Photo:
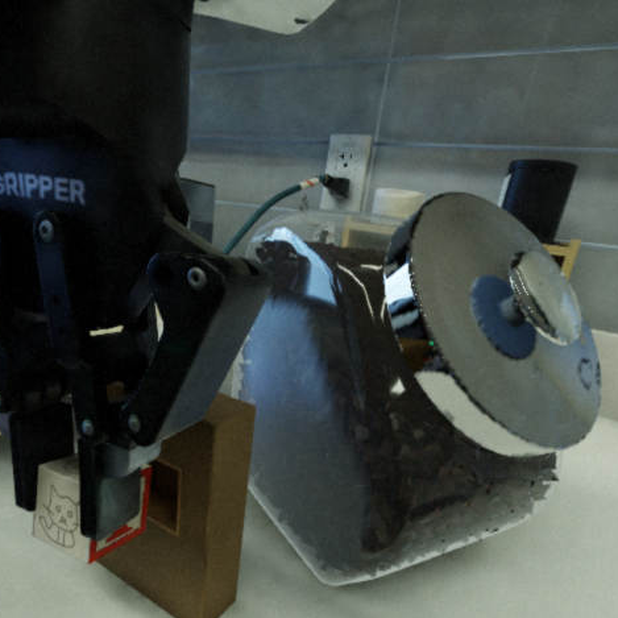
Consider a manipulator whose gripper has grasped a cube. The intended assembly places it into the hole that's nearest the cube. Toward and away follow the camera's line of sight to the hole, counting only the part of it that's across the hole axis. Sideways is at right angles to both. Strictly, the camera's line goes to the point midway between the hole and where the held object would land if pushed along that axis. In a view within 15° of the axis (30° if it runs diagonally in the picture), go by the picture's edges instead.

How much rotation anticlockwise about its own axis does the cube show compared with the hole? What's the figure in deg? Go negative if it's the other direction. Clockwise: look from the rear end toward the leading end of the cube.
+2
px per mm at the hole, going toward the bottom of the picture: 2.3
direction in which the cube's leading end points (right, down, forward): [0.40, -0.10, 0.91]
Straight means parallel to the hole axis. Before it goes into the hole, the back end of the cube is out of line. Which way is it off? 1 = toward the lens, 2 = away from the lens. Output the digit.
1
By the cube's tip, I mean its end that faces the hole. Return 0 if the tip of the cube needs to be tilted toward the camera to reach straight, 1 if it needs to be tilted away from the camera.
0
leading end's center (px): (121, 487)
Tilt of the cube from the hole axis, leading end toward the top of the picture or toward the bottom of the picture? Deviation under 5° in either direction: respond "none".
none
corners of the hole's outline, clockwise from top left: (127, 445), (178, 471), (176, 532), (127, 503)
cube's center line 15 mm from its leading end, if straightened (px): (90, 503)
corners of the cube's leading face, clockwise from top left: (98, 445), (152, 465), (145, 531), (93, 508)
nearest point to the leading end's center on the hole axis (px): (132, 499)
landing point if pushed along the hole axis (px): (141, 477)
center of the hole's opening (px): (151, 488)
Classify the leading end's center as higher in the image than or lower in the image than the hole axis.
higher
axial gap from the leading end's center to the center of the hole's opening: 10 mm
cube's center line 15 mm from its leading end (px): (93, 500)
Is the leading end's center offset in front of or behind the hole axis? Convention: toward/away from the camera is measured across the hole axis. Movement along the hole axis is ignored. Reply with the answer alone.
behind
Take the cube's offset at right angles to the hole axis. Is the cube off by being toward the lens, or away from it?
Away from the lens, 3 mm.
